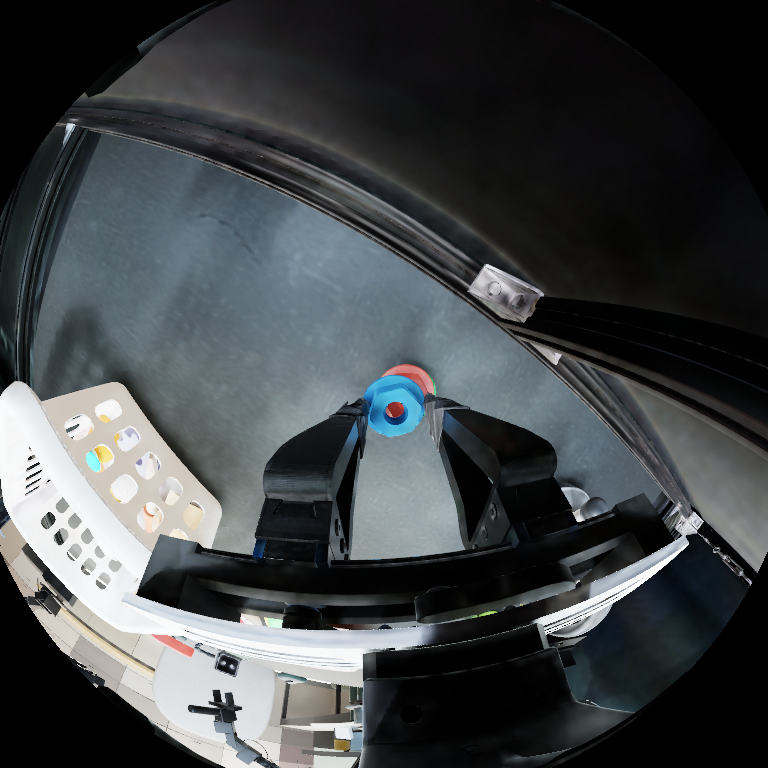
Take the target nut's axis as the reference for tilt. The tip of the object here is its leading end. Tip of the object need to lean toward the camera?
Yes

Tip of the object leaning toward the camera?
No

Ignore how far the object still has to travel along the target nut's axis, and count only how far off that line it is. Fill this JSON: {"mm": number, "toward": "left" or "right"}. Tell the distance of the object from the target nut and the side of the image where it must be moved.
{"mm": 8.2, "toward": "right"}

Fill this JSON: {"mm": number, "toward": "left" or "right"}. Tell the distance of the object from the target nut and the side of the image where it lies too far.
{"mm": 8.2, "toward": "left"}
